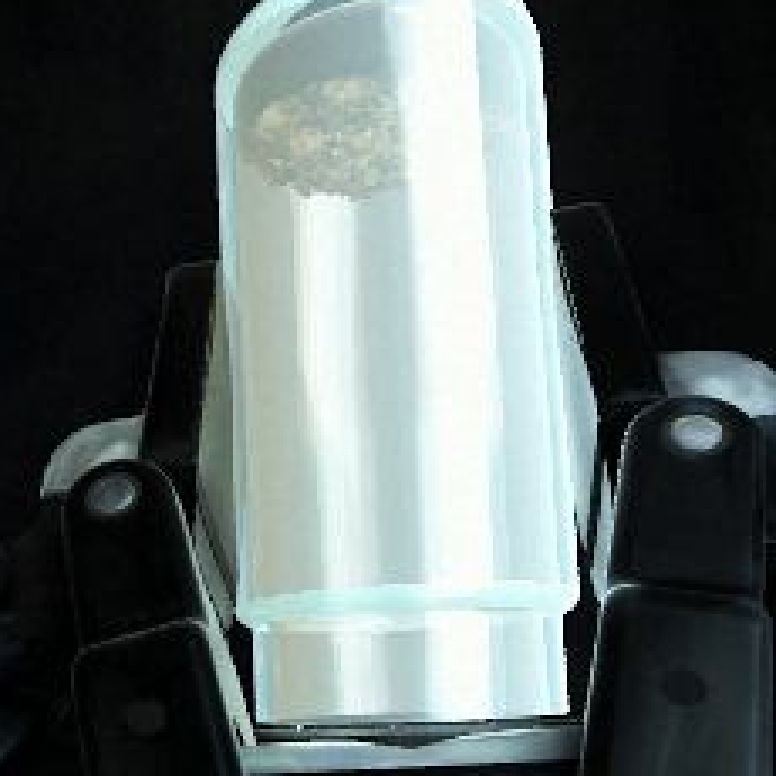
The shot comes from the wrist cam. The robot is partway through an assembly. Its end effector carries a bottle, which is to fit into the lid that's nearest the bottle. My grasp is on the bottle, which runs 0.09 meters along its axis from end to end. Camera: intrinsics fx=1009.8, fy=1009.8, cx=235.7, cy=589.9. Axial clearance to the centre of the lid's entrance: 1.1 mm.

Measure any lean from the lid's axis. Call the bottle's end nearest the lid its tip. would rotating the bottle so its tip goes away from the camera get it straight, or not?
no
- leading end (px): [408, 717]
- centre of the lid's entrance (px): [423, 725]
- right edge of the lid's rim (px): [590, 719]
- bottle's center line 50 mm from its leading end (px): [386, 332]
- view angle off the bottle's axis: 88 degrees
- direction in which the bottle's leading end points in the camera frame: [0.04, 0.99, -0.09]
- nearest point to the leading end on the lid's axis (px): [423, 716]
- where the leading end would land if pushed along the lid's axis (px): [408, 725]
